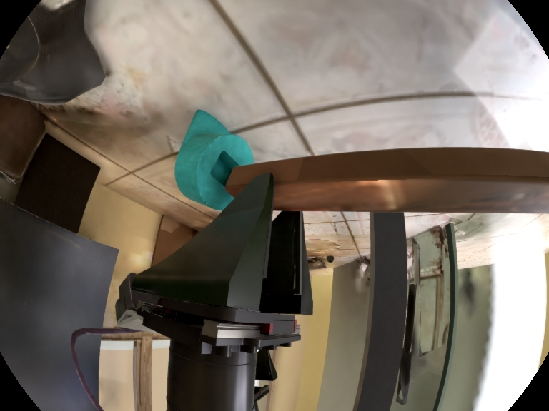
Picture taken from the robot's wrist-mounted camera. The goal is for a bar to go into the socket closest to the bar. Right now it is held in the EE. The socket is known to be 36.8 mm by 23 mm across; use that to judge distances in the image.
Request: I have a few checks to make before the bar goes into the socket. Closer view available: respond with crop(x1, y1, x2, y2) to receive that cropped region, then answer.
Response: crop(150, 50, 440, 340)
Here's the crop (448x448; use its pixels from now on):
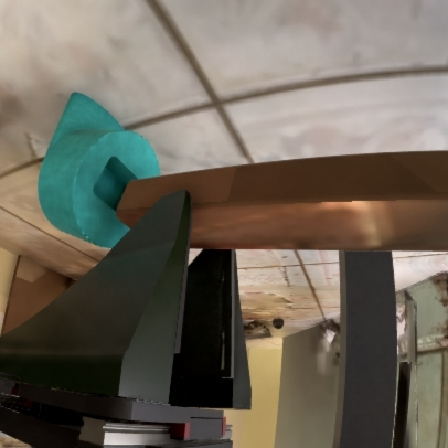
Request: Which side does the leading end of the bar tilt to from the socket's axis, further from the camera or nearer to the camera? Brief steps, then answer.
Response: If it were straight, the bar would be seen about 49° from end-on
It's seen about 48° from end-on
Its tail end leans 49 - 48 = 1° nearer to the camera, so its leading end points further from the camera
So: further
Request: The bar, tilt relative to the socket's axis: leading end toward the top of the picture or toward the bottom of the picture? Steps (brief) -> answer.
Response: Leading end at (143, 215)
50 mm back along its center line: (230, 211)
If it were straight, that would be at (227, 238)
The difference has a component of 26.6 px toward the top of the picture
At about 2.3 px/mm, that's 26.6 / 2.3 = 11.6 mm
Its tail end leans asin(11.6 / 50) = 13° that way, so its leading end points toward the bottom of the picture
So: down
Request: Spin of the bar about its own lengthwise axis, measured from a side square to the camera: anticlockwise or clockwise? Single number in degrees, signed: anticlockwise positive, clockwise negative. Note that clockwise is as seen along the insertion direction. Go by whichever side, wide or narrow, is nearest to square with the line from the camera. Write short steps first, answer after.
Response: Across its leading end, its midline runs from (136, 234) to (150, 198)
Square to the camera, that would run from (144, 236) to (142, 194)
So it's rolled about 34° clockwise
So: -34
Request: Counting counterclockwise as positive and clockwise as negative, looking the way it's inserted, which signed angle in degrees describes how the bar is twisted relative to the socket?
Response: -4°
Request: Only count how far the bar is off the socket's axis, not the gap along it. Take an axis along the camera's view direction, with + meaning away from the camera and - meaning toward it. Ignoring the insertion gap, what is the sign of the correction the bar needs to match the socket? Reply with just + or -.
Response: -
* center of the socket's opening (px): (122, 190)
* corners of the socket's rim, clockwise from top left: (112, 153), (149, 189), (131, 224), (90, 191)
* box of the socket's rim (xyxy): [90, 153, 149, 224]
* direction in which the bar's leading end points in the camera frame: [-0.83, -0.01, 0.56]
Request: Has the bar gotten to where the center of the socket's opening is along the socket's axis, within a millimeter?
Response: no
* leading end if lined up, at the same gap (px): (142, 194)
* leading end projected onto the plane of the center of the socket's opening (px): (123, 210)
